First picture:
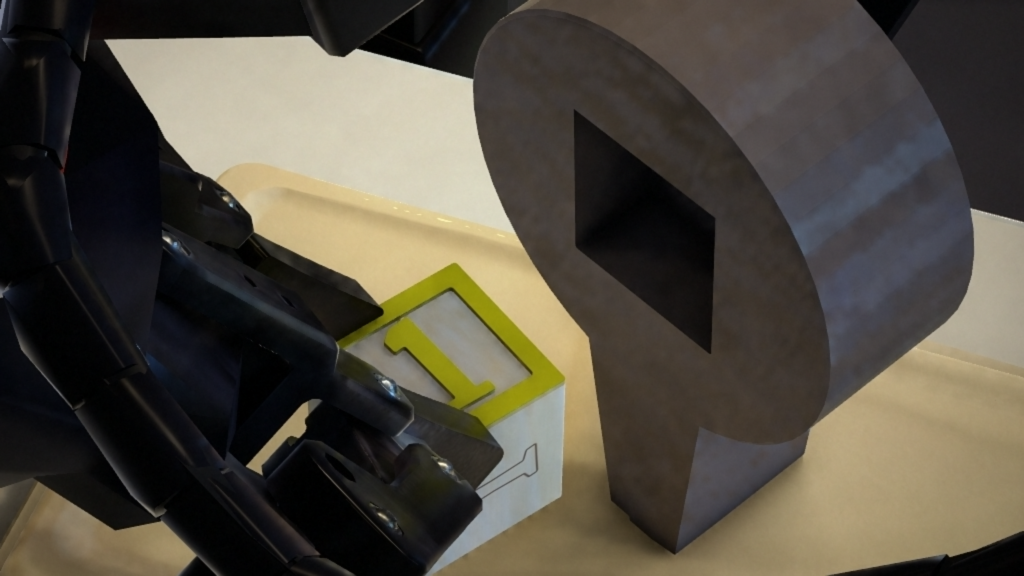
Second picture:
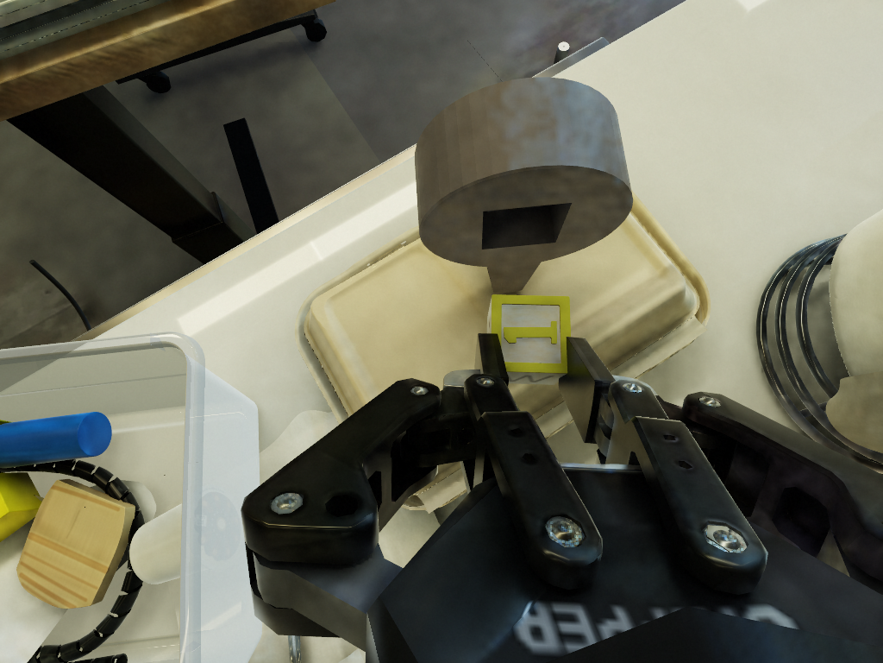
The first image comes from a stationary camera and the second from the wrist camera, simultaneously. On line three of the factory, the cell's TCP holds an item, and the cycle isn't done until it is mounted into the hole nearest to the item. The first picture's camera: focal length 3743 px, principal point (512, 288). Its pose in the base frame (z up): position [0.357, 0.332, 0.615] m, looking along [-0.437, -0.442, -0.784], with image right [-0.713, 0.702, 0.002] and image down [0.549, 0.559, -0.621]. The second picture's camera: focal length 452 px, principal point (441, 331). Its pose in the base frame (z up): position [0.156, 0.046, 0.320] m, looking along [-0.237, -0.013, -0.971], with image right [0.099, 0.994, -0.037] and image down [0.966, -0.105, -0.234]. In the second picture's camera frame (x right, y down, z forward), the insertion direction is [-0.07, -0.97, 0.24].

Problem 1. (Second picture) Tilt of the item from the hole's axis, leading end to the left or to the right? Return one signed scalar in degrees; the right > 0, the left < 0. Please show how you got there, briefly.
Leading end at (524, 307)
20 mm back along its center line: (525, 356)
If it were straight, that would be at (530, 356)
The difference has a component of 5.2 px to the left
At about 2.57 px/mm, that's 5.2 / 2.57 = 2.0 mm
Its back end leans asin(2.0 / 20) = 6° that way, so its leading end points to the right
So: 6
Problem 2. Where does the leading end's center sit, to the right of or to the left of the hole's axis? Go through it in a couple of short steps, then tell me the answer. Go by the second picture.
Leading end at (524, 307), hole at (522, 228)
Gap along the axis ≈ 28.5 mm
Pushed straight in, it lands at (517, 242)
Its miss has a component of 7.0 px to the left
Scale that way ≈ 2.5 px/mm
Offset = 7.0 / 2.5 = 2.8 mm
So: Left
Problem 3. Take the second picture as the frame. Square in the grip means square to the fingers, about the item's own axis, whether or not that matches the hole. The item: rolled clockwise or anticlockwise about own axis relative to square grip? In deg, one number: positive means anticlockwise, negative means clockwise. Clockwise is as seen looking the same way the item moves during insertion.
3
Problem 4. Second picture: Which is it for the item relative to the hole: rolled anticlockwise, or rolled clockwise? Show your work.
Across its leading end, its midline runs from (489, 306) to (560, 308)
Matched to the hole, that would run from (489, 307) to (560, 308)
So it's rolled about 2° clockwise
So: Clockwise
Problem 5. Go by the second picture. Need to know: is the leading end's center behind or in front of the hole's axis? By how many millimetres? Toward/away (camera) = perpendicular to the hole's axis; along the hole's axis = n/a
Behind, 13.1 mm
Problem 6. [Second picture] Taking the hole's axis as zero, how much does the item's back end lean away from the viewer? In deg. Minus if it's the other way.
-2
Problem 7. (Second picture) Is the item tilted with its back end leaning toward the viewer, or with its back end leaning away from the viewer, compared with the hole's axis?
Toward
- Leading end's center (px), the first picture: (509, 379)
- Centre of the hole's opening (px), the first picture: (643, 233)
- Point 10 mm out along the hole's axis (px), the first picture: (597, 266)
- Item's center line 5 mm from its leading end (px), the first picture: (484, 394)
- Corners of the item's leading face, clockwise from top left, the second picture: (491, 294), (569, 296), (553, 318), (487, 317)
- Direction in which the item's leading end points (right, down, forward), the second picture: [0.04, -0.97, 0.25]
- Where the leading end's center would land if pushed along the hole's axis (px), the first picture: (638, 284)
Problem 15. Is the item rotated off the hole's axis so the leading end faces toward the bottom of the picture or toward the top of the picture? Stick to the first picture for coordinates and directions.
Down
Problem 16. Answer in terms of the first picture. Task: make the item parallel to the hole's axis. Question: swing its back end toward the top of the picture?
No
